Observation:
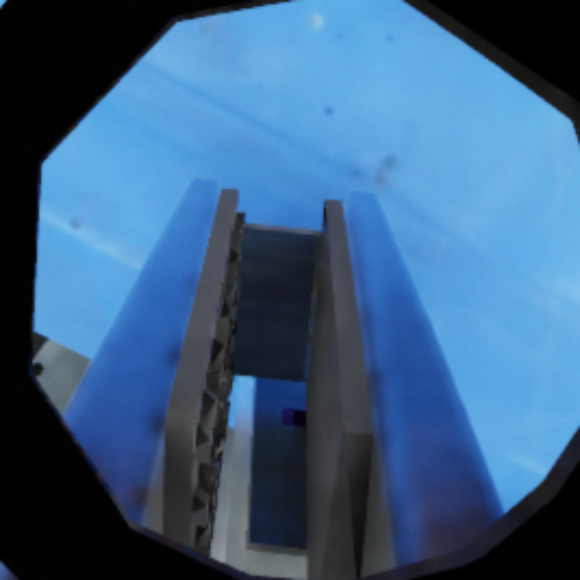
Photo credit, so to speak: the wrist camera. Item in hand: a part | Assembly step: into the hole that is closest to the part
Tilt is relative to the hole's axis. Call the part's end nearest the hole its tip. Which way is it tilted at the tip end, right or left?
right

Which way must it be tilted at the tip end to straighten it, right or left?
left

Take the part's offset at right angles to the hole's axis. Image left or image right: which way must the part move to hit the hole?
Image right

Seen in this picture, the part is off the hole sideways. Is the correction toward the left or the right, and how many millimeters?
Toward the right, 9.7 mm

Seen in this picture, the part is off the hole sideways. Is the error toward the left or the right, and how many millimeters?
Toward the left, 9.7 mm

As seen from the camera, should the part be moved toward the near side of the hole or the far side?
near
